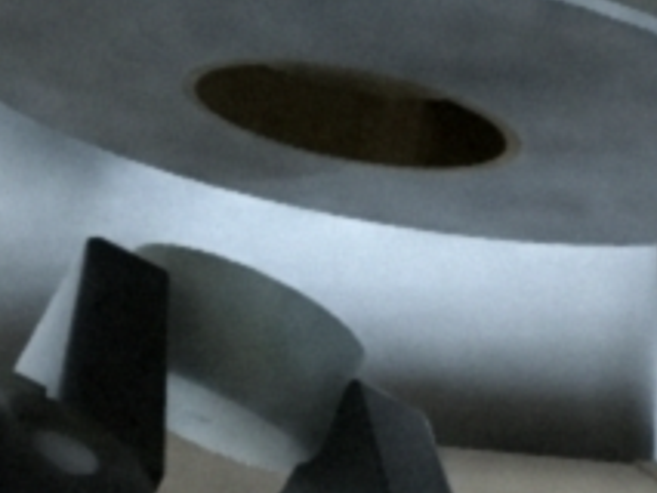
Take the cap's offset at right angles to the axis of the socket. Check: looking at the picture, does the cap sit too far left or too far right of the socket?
Too far left
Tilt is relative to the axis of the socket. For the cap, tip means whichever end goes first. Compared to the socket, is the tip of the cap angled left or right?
Right.
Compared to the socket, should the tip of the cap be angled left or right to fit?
Left.
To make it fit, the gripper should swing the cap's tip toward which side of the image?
Left
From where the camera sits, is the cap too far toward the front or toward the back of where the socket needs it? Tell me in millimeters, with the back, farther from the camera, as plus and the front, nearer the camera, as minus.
+15.6 mm
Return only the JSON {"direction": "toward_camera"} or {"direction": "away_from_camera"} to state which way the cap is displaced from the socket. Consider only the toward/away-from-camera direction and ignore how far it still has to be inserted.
{"direction": "away_from_camera"}
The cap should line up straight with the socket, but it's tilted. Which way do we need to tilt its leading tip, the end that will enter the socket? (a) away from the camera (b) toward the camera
b
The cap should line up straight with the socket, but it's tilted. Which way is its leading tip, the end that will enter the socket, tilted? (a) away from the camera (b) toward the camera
a
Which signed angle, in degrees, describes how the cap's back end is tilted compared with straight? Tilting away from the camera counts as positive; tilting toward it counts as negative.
-9°
